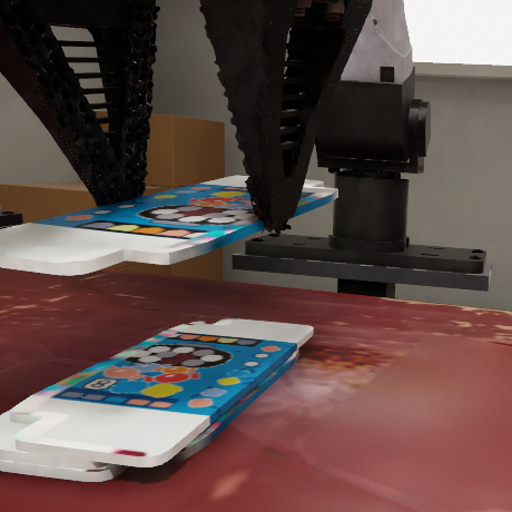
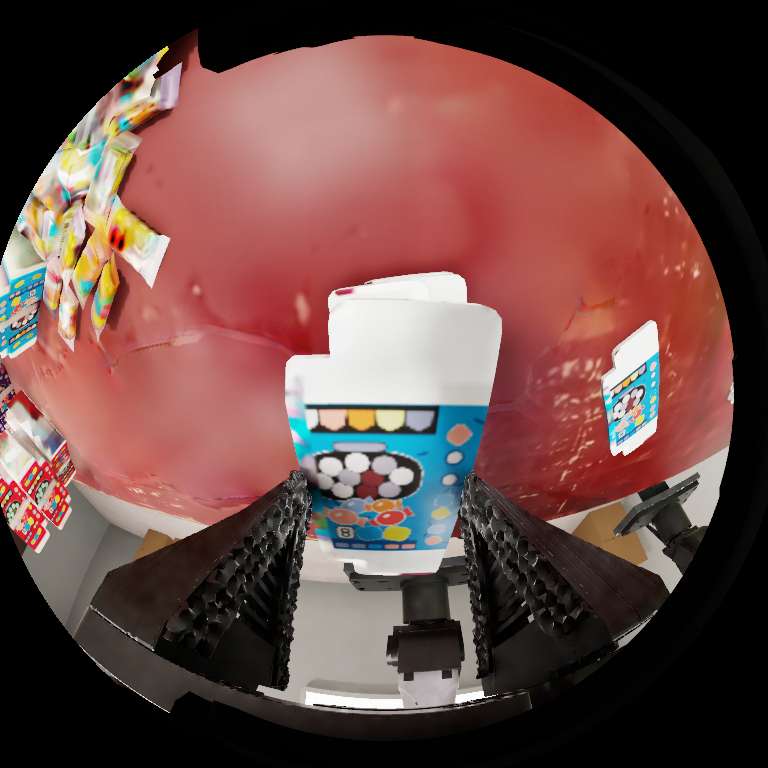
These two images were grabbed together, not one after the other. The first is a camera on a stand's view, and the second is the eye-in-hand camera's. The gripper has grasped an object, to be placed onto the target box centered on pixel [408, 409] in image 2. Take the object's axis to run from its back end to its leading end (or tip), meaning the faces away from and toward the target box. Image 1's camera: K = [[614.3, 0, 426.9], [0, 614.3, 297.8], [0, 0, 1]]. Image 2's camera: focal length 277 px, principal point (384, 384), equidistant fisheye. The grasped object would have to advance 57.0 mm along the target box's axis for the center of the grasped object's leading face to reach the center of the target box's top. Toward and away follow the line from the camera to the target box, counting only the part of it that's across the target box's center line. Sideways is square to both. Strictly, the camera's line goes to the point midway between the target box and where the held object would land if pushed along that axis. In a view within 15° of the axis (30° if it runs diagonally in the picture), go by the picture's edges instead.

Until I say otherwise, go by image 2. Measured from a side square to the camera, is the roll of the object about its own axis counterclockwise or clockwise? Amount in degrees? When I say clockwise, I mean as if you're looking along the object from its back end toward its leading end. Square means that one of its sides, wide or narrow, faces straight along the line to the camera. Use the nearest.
0.8° clockwise

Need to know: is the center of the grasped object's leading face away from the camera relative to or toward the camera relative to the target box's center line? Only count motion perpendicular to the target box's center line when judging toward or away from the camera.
Toward

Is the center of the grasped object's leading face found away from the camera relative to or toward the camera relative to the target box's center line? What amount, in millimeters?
6.4 mm toward

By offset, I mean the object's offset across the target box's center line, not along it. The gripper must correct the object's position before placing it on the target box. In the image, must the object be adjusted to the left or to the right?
To the right

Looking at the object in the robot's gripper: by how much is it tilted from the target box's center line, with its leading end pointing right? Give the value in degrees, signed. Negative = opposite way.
-0.7

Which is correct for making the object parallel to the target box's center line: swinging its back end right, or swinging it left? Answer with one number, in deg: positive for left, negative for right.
+0.7

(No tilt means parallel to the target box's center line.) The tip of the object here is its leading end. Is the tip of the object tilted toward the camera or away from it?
away

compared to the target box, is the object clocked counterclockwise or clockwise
clockwise
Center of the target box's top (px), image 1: (184, 365)
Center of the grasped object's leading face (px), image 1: (201, 215)
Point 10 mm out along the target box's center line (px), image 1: (183, 339)
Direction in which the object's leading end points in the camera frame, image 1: [-0.03, 0.94, 0.34]
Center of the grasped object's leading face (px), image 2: (384, 491)
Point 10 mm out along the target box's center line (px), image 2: (410, 421)
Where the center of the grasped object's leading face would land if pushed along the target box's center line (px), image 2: (385, 400)
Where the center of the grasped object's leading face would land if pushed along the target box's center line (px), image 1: (204, 374)

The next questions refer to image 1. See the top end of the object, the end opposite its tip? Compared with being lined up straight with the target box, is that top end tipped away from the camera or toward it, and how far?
Toward the camera, 5.8 degrees.

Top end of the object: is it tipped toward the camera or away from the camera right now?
toward
